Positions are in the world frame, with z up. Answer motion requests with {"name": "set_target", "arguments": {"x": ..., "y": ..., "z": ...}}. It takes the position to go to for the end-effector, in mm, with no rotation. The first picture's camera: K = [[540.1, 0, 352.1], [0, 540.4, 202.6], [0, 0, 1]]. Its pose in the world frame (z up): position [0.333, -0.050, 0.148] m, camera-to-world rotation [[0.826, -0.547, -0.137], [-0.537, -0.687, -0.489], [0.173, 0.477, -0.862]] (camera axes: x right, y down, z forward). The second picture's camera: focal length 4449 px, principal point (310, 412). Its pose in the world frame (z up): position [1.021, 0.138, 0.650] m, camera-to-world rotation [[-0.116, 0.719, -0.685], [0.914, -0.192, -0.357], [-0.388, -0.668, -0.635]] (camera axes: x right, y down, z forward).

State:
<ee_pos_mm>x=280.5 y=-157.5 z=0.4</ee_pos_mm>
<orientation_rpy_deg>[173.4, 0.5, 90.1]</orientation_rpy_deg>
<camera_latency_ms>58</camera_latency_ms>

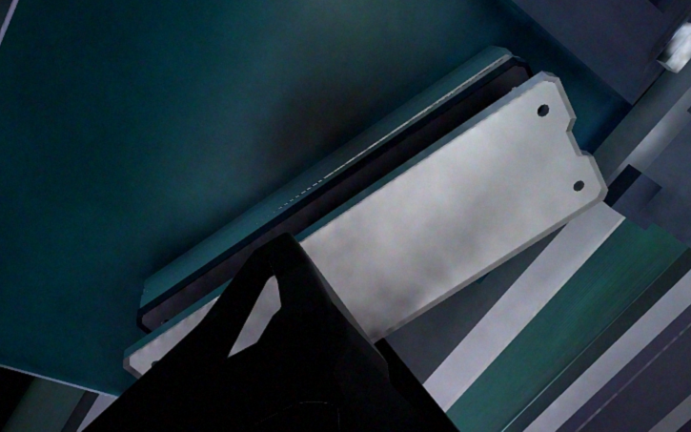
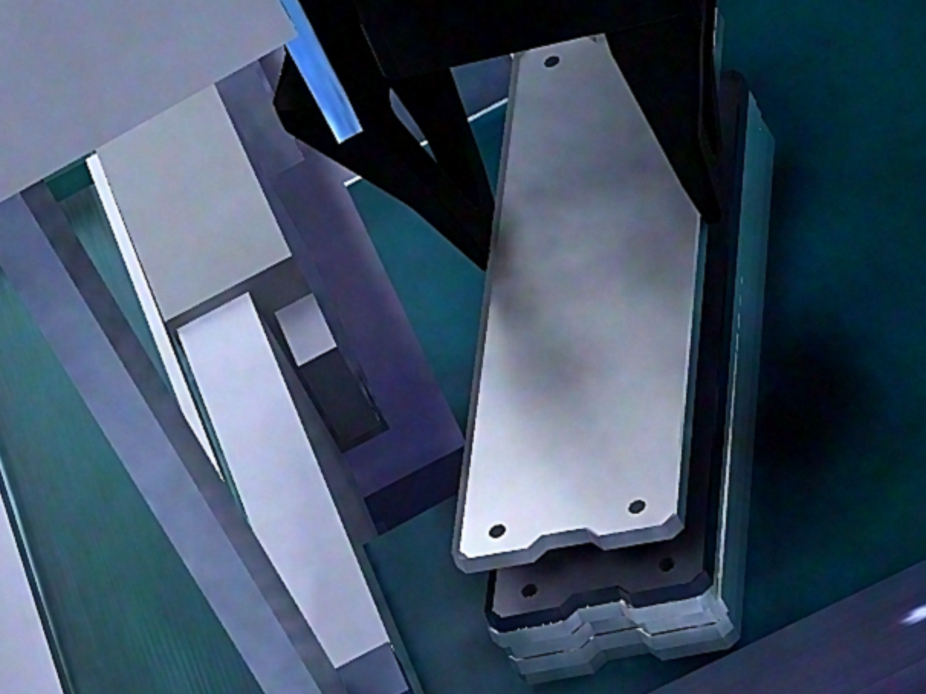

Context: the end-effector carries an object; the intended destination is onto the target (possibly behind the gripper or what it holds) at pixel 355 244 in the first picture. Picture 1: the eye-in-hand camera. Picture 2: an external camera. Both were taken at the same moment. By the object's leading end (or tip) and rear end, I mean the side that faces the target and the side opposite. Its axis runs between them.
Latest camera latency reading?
58 ms
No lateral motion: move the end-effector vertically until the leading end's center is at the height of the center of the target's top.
{"name": "set_target", "arguments": {"x": 280.5, "y": -157.5, "z": -17.5}}
